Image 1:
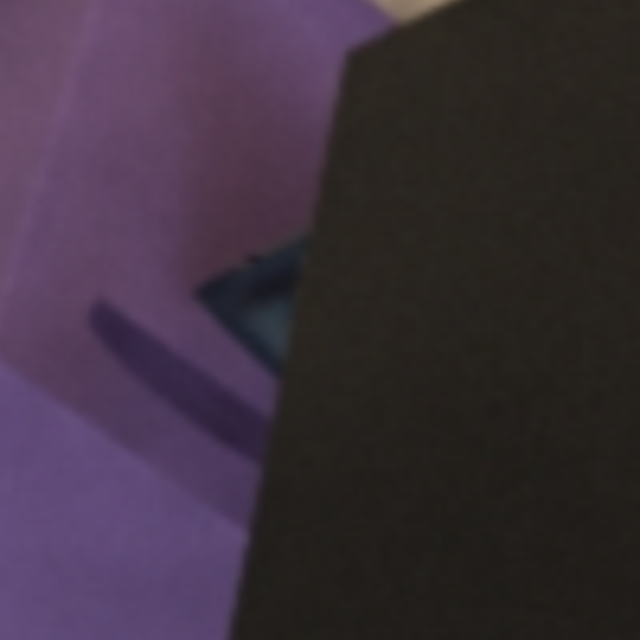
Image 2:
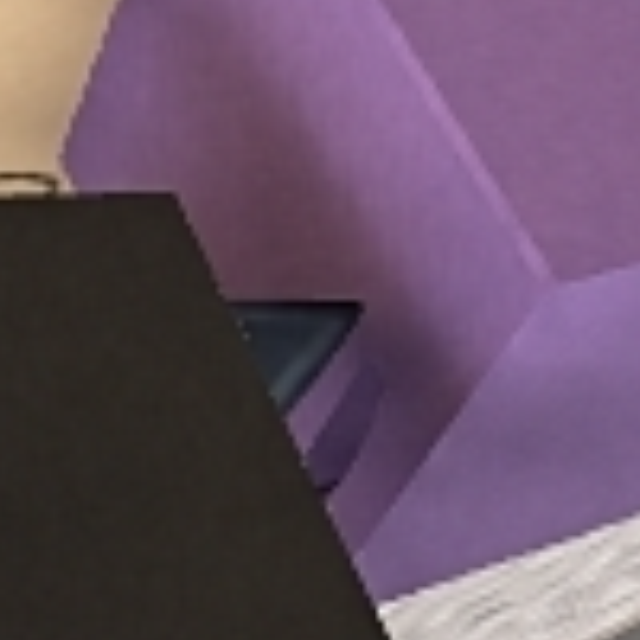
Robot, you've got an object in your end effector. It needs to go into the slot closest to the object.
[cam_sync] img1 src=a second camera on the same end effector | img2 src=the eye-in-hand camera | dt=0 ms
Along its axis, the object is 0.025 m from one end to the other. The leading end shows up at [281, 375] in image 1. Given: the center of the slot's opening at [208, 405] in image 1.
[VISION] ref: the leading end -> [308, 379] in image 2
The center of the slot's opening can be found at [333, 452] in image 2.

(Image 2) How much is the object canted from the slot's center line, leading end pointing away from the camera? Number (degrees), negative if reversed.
+3

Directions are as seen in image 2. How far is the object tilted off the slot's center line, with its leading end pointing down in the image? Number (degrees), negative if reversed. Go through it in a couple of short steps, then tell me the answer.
Leading end at [308, 379]
10 mm back along its center line: [168, 381]
If it were straight, that would be at [171, 417]
The difference has a component of 35.8 px up in the image
At about 16.38 px/mm, that's 35.8 / 16.38 = 2.2 mm
Its rear end leans asin(2.2 / 10) = 13° that way, so its leading end points down in the image
Answer: +13

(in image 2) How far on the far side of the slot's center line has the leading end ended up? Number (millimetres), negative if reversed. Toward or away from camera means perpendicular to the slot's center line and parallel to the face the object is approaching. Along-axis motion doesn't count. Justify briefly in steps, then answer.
Image 2: leading end at [308, 379], slot at [333, 452]
Image 1: leading end at [281, 375], slot at [208, 405]
Let g be the gap along the axis, d the offset away from image 2's camera, and s the offset downward in image 2
s ≈ -4.9 mm
In image 2 it looks 0.2 mm out along the axis: 0.86 g + 0.5 d + 0.01 s = 0.2
In image 1 it looks 0.5 mm across the axis (down is positive): -0.97 d + 0.22 s = 0.5
Solving: g = 1.2 mm, d = -1.6 mm
Answer: -1.6
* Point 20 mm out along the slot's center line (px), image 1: [461, 267]
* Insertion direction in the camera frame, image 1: [-0.70, 0.46, 0.55]
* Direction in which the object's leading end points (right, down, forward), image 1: [-0.80, 0.48, 0.35]
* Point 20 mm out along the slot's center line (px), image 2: [56, 536]
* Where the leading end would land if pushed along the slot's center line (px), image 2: [324, 374]
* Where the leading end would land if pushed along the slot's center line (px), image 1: [267, 383]

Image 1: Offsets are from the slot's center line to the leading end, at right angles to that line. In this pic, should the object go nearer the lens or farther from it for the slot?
Nearer

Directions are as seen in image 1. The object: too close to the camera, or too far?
Too far
